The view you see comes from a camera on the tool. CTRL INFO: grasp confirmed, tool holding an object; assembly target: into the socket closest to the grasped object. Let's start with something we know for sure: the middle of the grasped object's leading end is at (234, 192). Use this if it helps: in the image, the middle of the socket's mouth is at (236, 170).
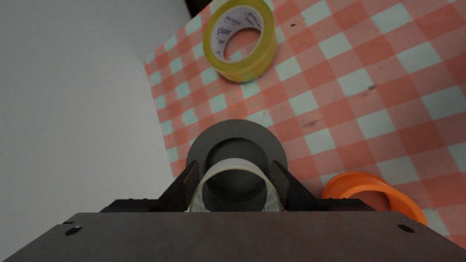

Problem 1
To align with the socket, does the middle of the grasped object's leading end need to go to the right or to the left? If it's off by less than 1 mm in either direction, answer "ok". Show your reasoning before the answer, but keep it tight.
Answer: Leading end at (234, 192), socket at (236, 170)
Gap along the axis ≈ 16.7 mm
Pushed straight in, it lands at (234, 186)
Its miss has a component of 3.2 px to the left
Scale that way ≈ 0.79 px/mm
Offset = 3.2 / 0.79 = 4.1 mm
Answer: Right
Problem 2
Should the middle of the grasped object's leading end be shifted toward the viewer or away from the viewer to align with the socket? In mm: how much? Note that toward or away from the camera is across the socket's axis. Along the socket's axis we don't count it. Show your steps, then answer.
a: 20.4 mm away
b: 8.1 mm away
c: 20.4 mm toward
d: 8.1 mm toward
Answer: Leading end at (234, 192), socket at (236, 170)
Gap along the axis ≈ 16.7 mm
Pushed straight in, it lands at (234, 186)
Its miss has a component of 15.7 px away from the viewer
Scale that way ≈ 0.77 px/mm
Offset = 15.7 / 0.77 = 20.4 mm
Answer: c
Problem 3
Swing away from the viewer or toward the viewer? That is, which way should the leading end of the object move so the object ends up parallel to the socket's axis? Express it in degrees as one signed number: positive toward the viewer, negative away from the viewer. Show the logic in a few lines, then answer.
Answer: If it were straight, the object would be seen about 27° from end-on
It's seen about 21° from end-on
Its tail end leans 27 - 21 = 6° toward the viewer, so its leading end points away from the viewer
Answer: 6
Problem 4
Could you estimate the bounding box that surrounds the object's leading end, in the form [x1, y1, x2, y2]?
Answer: [199, 158, 269, 227]
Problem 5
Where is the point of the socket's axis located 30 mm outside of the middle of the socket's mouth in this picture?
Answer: (237, 180)
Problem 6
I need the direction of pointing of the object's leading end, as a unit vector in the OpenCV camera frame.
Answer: [-0.01, 0.02, 1.00]
